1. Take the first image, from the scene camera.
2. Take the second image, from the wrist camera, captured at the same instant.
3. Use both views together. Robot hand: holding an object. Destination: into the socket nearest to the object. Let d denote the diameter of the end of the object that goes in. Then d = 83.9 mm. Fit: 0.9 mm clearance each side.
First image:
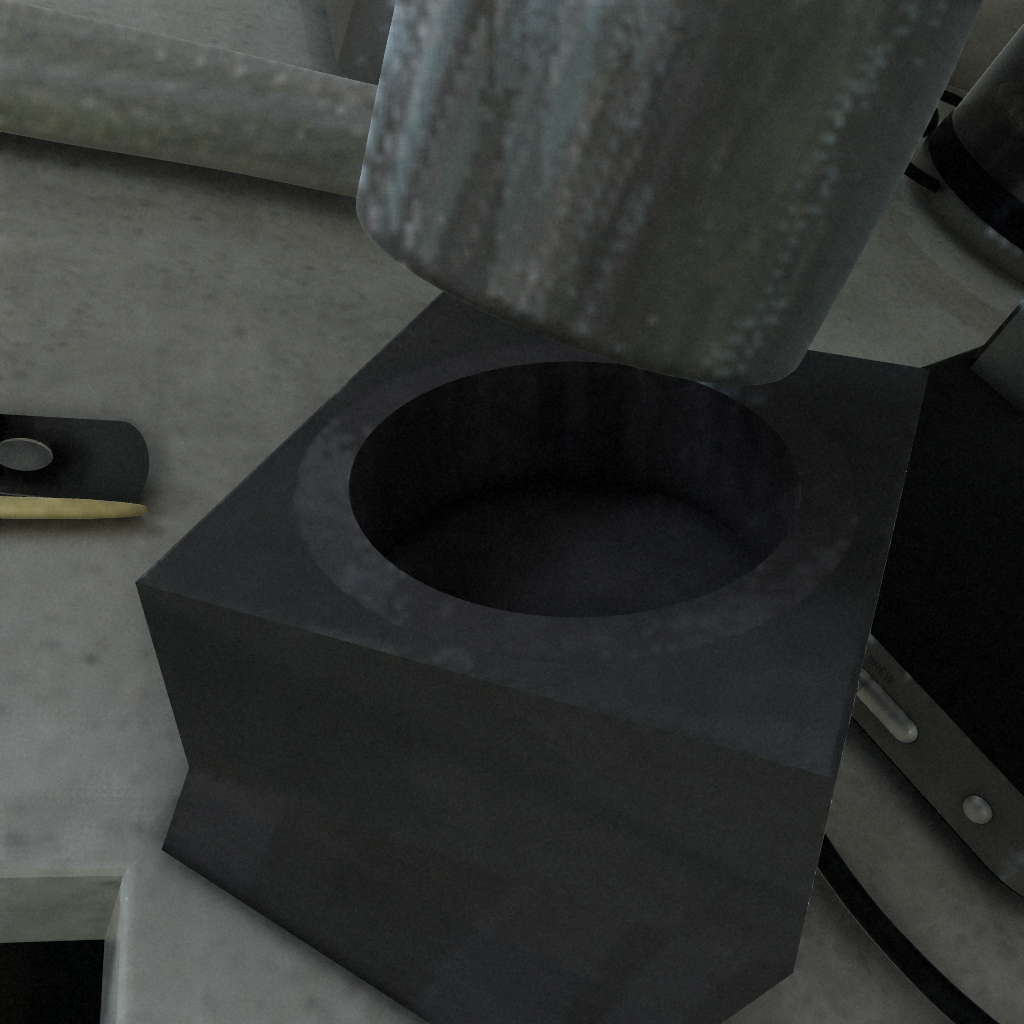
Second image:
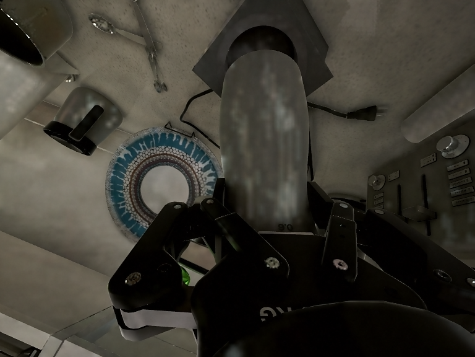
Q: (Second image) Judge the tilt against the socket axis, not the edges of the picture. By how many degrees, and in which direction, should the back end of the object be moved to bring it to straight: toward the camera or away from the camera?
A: 23°, toward the camera
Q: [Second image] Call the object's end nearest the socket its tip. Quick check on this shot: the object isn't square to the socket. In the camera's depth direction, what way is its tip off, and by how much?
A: Toward the camera, 23°
